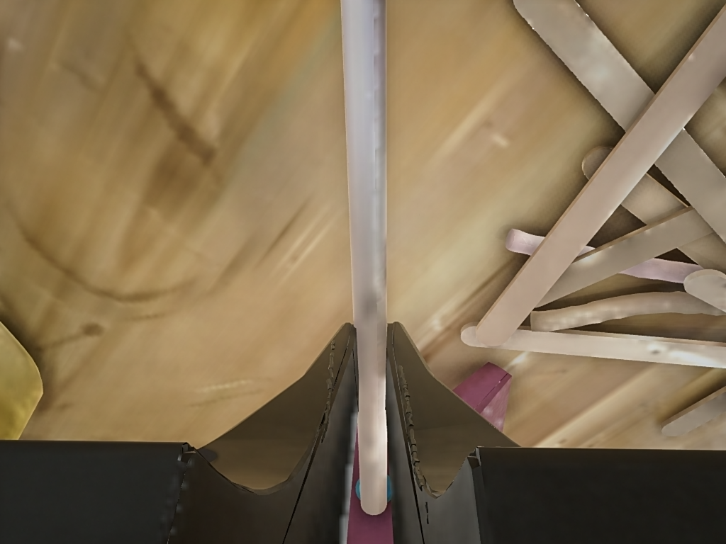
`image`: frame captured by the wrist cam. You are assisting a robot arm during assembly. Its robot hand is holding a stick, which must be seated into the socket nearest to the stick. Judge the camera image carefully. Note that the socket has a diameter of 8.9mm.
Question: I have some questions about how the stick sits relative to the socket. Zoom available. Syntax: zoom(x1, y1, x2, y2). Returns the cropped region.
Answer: zoom(290, 384, 450, 544)
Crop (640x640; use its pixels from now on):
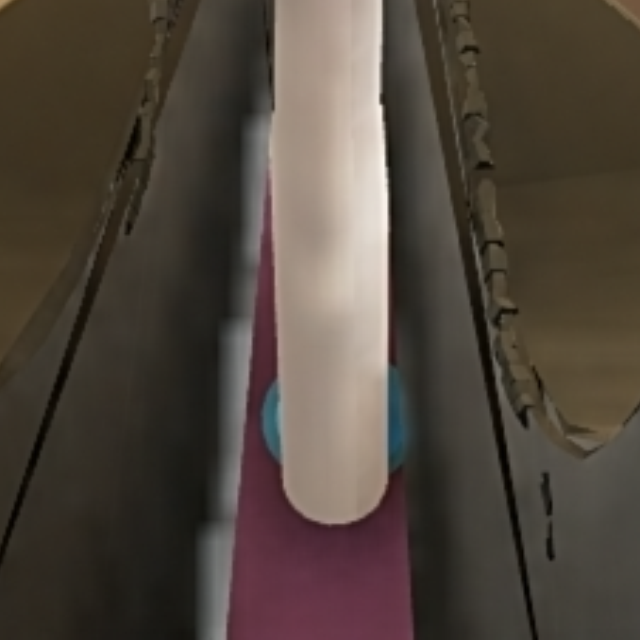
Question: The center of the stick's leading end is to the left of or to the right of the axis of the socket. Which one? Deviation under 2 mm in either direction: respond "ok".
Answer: ok
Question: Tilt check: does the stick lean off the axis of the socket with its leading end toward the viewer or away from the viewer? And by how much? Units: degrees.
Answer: Toward, 3°
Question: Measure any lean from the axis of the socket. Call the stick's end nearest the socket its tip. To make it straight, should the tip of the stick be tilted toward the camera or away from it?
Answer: The tip should be tilted 3° away from the camera.
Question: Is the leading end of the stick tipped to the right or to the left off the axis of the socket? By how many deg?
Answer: 0°
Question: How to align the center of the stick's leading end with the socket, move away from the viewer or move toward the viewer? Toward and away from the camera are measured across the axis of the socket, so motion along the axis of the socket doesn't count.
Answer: Away
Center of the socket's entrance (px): (341, 417)
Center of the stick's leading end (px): (335, 480)
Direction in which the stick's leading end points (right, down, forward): [0.02, 0.80, 0.60]
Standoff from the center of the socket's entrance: 0.23 cm
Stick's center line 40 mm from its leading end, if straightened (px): (322, 101)
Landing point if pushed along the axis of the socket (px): (335, 499)
